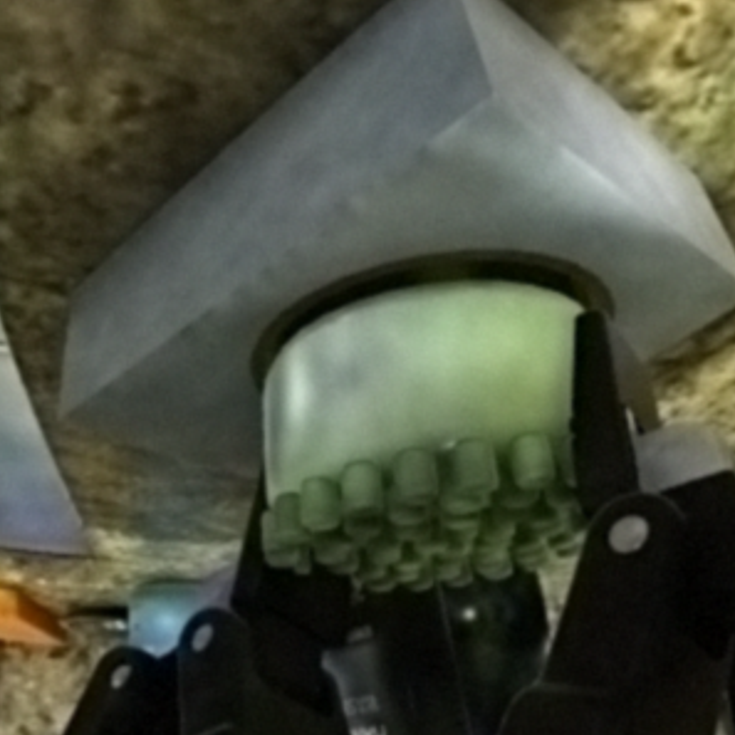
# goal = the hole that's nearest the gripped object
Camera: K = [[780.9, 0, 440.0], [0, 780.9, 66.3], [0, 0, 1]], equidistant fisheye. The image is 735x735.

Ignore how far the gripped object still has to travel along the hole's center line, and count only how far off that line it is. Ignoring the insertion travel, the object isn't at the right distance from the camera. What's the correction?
Move it farther from the camera.
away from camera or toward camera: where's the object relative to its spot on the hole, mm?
toward camera, 2.5 mm
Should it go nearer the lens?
No
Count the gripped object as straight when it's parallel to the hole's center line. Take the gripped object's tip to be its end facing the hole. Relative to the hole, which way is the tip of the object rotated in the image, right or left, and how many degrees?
Right, 1.7 degrees
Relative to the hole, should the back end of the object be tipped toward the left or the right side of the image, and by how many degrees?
Toward the right side, 1.7 degrees
